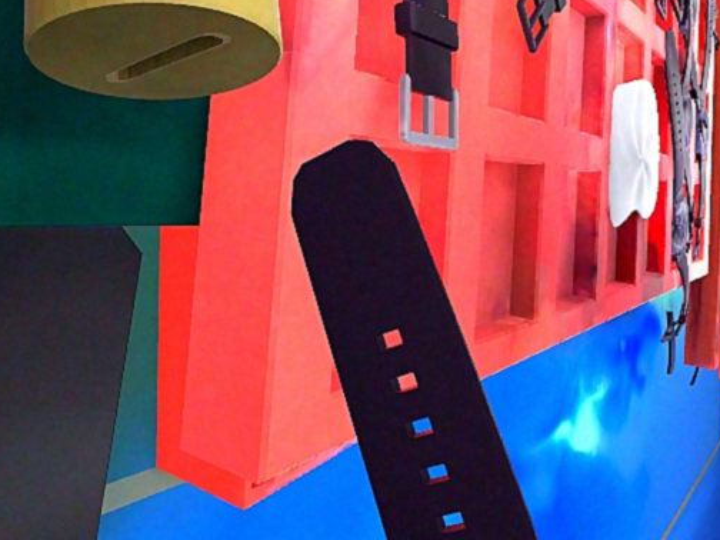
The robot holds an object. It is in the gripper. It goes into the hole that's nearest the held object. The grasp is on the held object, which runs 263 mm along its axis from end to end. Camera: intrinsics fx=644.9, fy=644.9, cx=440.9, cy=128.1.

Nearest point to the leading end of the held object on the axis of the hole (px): (167, 166)
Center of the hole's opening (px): (163, 58)
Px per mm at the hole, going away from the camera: 2.8
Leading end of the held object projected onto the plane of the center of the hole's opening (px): (317, 51)
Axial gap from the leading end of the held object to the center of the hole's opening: 17.5 mm
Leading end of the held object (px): (328, 152)

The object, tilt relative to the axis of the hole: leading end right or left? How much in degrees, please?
11 degrees left

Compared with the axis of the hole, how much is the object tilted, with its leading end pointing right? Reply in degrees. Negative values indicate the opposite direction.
-11
